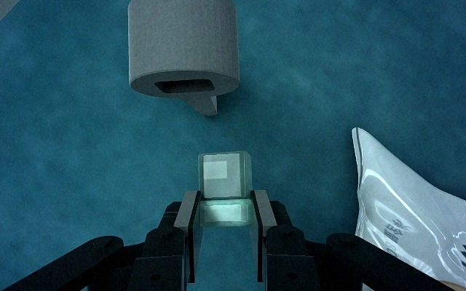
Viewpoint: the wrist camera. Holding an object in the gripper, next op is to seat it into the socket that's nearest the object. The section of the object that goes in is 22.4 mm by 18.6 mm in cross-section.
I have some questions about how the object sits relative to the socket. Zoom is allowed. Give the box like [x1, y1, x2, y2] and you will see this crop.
[90, 0, 310, 220]
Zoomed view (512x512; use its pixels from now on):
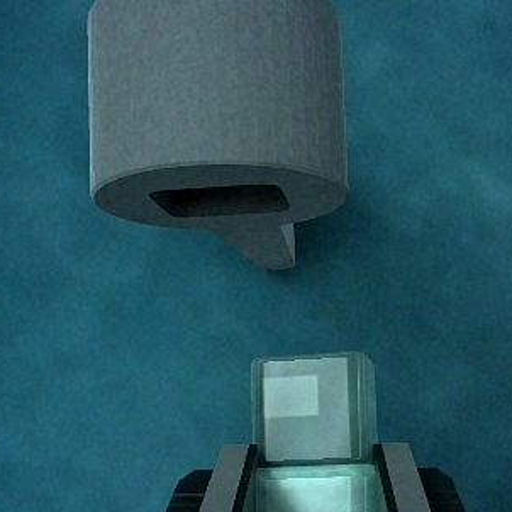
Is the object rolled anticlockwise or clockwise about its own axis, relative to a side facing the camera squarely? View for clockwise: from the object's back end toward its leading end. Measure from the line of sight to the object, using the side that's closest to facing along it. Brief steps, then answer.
Across its leading end, its midline runs from (259, 364) to (370, 357)
Square to the camera, that would run from (257, 362) to (370, 358)
So it's rolled about 11° anticlockwise
Final answer: anticlockwise
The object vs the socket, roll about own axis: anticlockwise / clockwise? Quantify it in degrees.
anticlockwise, 5°
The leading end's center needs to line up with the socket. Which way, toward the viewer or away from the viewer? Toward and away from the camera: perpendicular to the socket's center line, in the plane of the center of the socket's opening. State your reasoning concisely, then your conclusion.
Leading end at (314, 360), socket at (222, 202)
Gap along the axis ≈ 32.0 mm
Pushed straight in, it lands at (307, 202)
Its miss has a component of 2.7 px away from the viewer
Scale that way ≈ 1.29 px/mm
Offset = 2.7 / 1.29 = 2.1 mm
Final answer: toward
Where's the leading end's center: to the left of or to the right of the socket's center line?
right
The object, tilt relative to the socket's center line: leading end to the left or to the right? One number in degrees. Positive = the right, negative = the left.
1
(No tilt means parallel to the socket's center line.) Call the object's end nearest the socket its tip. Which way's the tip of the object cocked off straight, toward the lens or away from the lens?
Away
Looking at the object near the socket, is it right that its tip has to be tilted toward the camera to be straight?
Yes
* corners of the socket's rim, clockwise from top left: (142, 191), (278, 182), (293, 211), (173, 218)
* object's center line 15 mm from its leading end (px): (316, 436)
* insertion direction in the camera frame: [-0.04, -1.00, 0.09]
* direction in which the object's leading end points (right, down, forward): [-0.04, -0.98, 0.19]
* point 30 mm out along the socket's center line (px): (227, 353)
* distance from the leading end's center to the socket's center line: 17.1 mm
